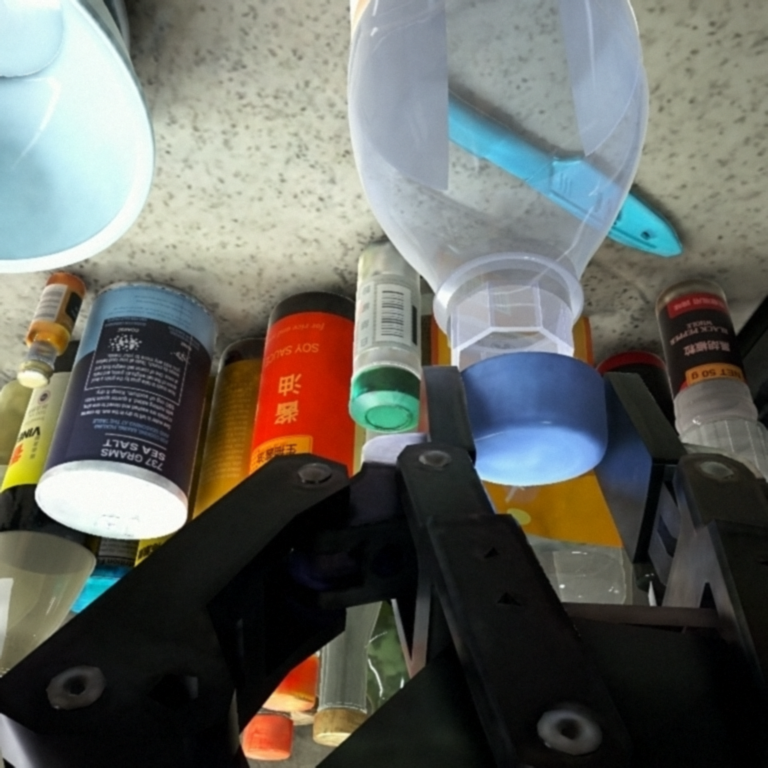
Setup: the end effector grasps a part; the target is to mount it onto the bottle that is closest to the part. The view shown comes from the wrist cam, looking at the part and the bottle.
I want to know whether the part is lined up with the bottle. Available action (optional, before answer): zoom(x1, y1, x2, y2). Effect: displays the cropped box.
zoom(380, 270, 610, 500)
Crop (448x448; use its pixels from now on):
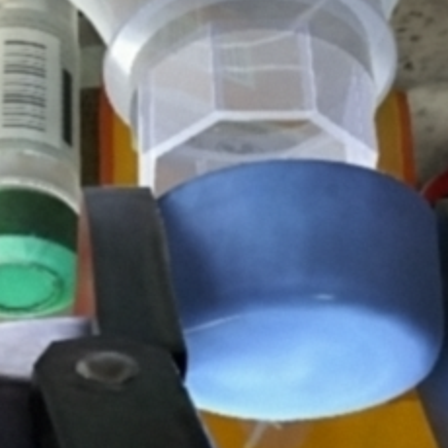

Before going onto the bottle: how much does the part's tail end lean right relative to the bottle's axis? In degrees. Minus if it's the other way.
-1

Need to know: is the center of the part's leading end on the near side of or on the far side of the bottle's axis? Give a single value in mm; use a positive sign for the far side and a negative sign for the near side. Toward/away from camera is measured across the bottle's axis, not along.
1.9

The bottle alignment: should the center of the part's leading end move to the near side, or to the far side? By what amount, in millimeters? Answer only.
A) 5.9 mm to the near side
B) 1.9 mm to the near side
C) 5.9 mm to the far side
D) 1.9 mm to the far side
B

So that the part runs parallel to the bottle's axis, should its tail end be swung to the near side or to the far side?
Near side

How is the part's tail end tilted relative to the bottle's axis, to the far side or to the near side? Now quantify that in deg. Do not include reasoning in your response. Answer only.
5 degrees to the far side

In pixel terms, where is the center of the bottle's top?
(255, 183)

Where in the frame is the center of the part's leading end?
(282, 236)

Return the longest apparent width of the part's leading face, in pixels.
304

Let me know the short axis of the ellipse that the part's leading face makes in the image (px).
147

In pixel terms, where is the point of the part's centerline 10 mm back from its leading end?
(287, 320)

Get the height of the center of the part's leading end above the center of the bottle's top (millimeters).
5.8

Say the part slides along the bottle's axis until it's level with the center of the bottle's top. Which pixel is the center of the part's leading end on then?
(278, 192)

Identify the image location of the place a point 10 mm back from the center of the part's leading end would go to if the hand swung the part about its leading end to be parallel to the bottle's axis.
(289, 315)
